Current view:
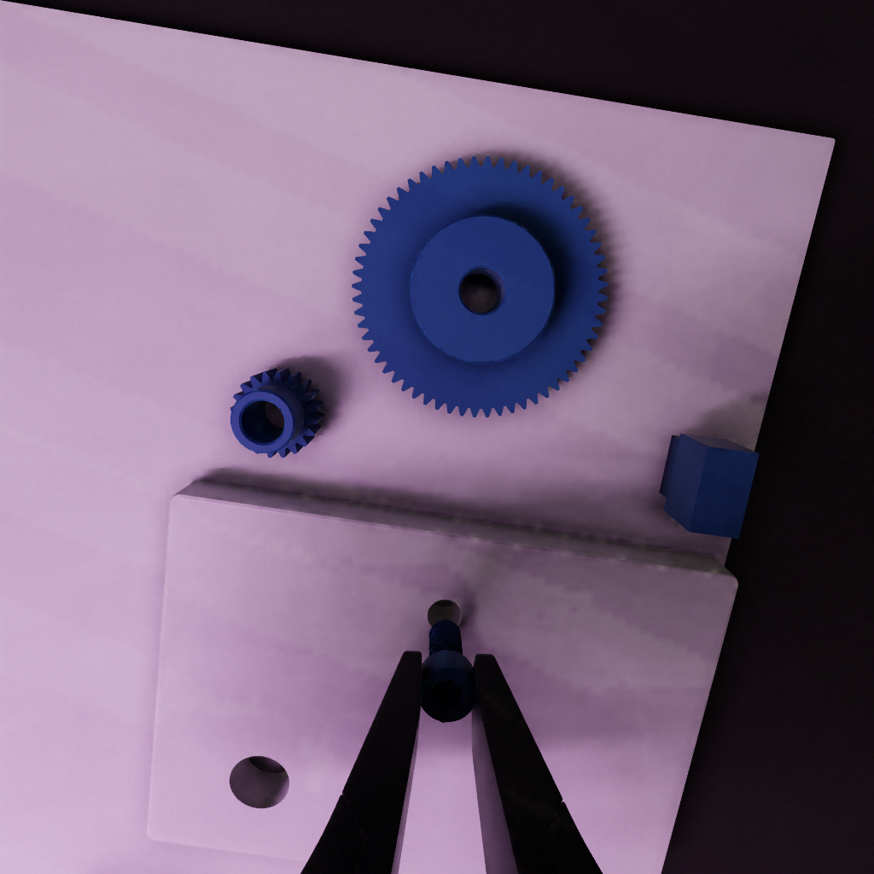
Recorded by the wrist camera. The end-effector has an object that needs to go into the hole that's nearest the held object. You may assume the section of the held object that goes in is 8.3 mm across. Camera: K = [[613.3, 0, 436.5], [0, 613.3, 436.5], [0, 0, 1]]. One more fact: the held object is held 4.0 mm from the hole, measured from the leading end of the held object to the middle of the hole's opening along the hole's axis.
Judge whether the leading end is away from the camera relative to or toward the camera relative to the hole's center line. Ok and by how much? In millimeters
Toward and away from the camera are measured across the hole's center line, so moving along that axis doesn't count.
3.0 mm away
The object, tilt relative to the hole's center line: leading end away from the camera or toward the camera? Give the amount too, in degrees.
3° away
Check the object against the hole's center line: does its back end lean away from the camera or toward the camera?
Toward
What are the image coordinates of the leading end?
[444, 633]
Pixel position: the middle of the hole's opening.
[444, 615]
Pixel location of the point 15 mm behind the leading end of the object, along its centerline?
[445, 663]
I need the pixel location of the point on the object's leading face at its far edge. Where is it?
[445, 648]
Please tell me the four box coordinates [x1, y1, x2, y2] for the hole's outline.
[427, 600, 461, 631]
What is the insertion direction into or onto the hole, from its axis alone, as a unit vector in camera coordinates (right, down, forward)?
[0.01, -0.20, 0.98]
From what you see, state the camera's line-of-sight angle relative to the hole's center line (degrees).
28
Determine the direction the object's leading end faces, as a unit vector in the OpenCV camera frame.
[0.00, -0.14, 0.99]
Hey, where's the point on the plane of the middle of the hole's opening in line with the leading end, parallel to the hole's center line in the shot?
[444, 626]
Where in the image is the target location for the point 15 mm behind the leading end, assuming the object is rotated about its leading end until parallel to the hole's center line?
[445, 666]
